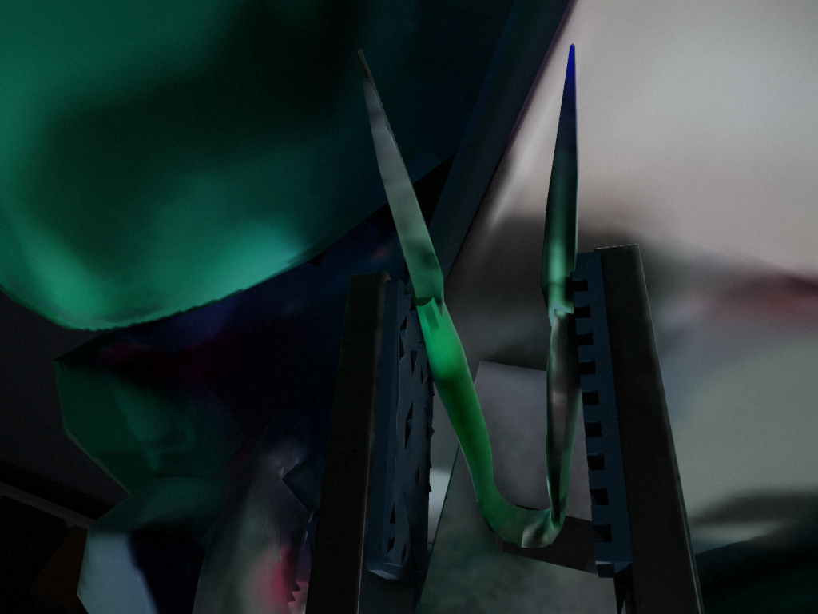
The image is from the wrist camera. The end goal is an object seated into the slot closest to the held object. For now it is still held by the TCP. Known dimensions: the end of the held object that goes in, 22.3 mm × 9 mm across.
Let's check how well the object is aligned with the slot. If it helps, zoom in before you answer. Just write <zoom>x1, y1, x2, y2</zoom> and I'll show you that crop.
<zoom>280, 234, 660, 614</zoom>
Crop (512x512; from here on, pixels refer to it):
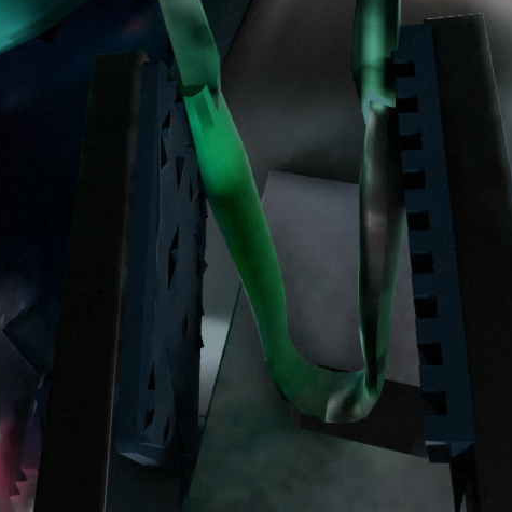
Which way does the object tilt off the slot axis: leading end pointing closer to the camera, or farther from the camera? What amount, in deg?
farther, 3°
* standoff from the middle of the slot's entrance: 2 mm
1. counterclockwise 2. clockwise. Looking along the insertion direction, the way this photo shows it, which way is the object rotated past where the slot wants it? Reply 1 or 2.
2
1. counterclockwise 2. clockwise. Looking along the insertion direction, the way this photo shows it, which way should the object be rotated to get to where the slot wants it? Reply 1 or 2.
1
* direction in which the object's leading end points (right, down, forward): [0.19, 0.72, 0.67]
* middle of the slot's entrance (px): [363, 407]
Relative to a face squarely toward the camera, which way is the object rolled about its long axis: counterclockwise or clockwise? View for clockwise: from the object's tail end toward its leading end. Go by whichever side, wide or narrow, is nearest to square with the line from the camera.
clockwise
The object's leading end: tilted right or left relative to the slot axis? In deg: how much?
right, 8°
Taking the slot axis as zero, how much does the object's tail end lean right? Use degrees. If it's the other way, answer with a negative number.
-8
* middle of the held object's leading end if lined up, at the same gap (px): [364, 402]
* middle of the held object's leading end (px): [331, 400]
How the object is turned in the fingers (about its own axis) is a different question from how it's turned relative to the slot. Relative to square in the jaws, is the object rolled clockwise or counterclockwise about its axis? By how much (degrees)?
clockwise, 9°
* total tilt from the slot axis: 8°
